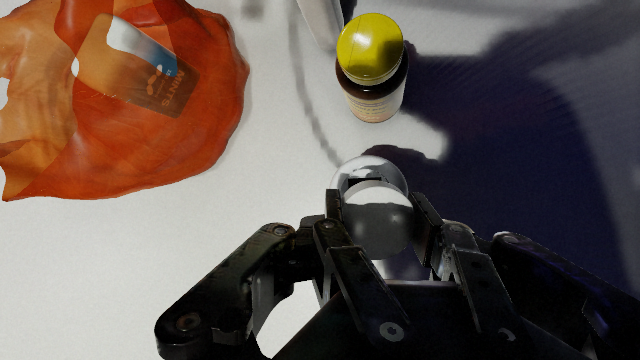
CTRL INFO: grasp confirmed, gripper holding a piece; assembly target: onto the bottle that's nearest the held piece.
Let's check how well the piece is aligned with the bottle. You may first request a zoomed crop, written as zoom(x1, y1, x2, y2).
zoom(310, 140, 450, 280)
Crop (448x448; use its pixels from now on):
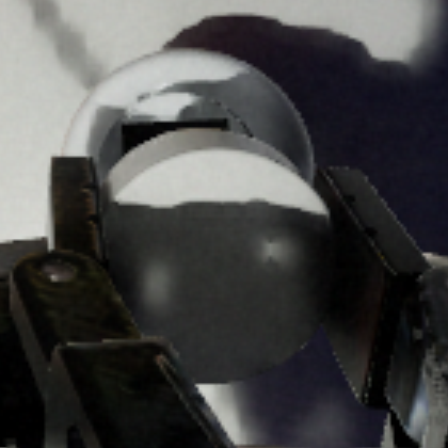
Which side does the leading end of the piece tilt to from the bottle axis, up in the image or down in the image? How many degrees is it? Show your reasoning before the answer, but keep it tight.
Leading end at [196, 231]
10 mm back along its center line: [206, 254]
If it were straight, that would be at [193, 234]
The difference has a component of 19.9 px down in the image
At about 6.31 px/mm, that's 19.9 / 6.31 = 3.2 mm
Its tail end leans asin(3.2 / 10) = 19° that way, so its leading end points up in the image
Final answer: 19 degrees up
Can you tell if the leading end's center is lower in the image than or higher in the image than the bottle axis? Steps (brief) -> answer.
Leading end at [196, 231], bottle at [176, 174]
Gap along the axis ≈ 27.8 mm
Pushed straight on, it lands at [202, 222]
Its miss has a component of 48.7 px down in the image
Scale that way ≈ 5.1 px/mm
Offset = 48.7 / 5.1 = 9.5 mm
Final answer: Lower
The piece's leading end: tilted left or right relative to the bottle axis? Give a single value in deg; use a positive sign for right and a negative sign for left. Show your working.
Leading end at [196, 231]
10 mm back along its center line: [206, 254]
If it were straight, that would be at [193, 234]
The difference has a component of 12.5 px right
At about 6.37 px/mm, that's 12.5 / 6.37 = 2.0 mm
Its tail end leans asin(2.0 / 10) = 12° that way, so its leading end points left
Final answer: -12
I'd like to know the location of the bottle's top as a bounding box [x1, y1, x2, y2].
[96, 93, 260, 255]
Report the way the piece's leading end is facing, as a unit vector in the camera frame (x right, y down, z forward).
[0.00, -0.27, 0.96]
